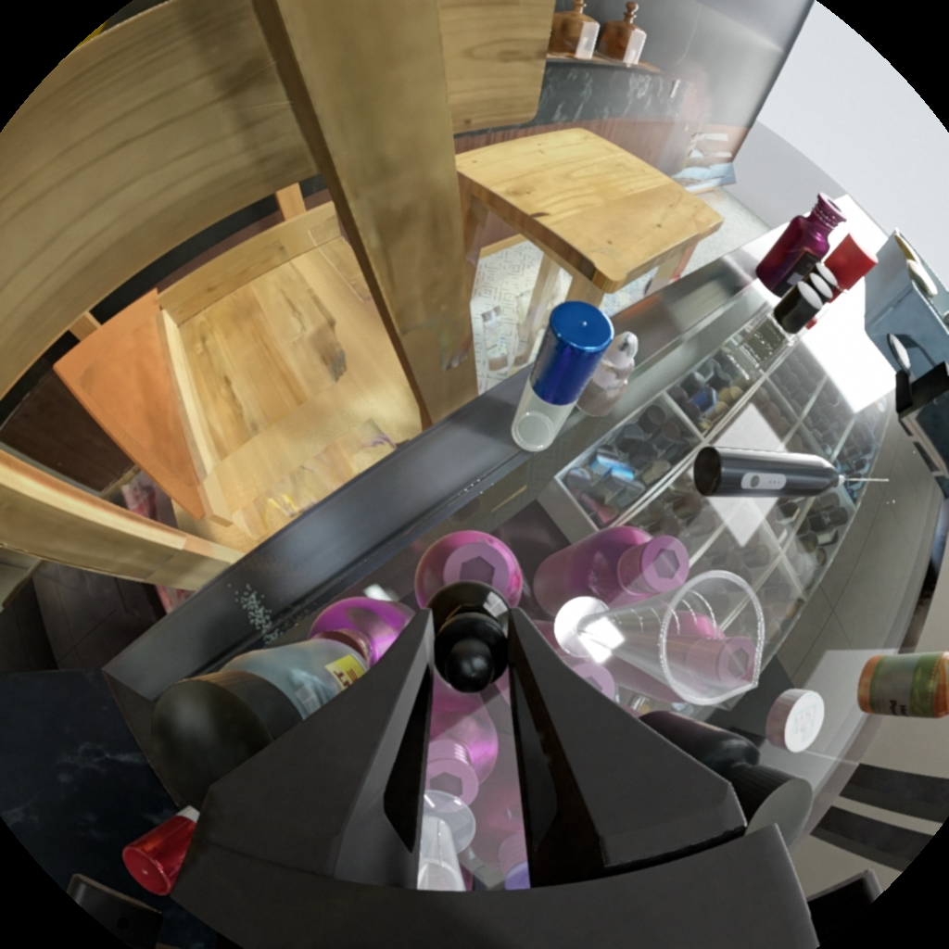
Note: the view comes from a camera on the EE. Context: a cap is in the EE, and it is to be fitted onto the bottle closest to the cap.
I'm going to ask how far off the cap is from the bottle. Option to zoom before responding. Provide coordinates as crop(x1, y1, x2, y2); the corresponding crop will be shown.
crop(390, 580, 550, 740)
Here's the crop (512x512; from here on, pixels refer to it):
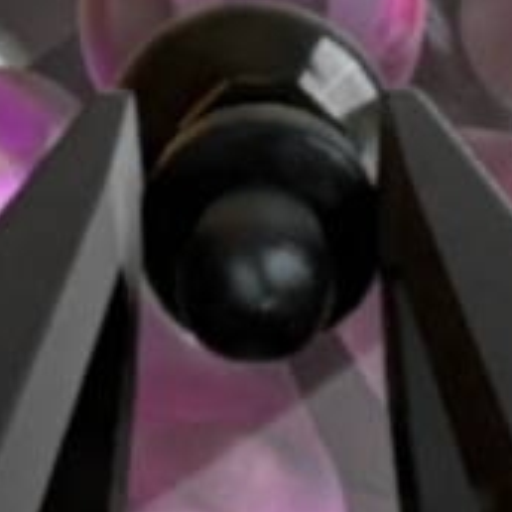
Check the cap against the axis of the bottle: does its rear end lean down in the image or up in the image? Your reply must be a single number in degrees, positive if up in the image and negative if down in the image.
-6
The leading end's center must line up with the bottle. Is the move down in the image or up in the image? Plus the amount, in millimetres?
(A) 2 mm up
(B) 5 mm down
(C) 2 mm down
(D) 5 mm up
D
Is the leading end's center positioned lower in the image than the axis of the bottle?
Yes
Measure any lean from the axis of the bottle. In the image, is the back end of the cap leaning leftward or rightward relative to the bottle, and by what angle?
Leftward, 4°
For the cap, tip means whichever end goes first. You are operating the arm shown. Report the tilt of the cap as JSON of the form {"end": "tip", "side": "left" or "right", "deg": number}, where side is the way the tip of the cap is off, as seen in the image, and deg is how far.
{"end": "tip", "side": "right", "deg": 4}
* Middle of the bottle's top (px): (263, 162)
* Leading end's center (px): (260, 213)
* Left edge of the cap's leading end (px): (145, 210)
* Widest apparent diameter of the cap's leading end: 230 px
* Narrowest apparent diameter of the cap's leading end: 217 px
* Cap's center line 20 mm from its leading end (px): (257, 261)
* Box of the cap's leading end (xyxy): [146, 102, 374, 319]
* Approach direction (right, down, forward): [-0.06, 0.32, 0.95]
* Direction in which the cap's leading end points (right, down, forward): [0.01, 0.22, 0.98]
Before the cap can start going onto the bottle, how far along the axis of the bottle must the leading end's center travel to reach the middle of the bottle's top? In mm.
Hard to tell when looking along the axis: about 0 to 9 mm. A look from the side would help.
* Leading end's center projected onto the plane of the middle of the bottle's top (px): (259, 211)
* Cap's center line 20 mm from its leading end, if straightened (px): (274, 237)
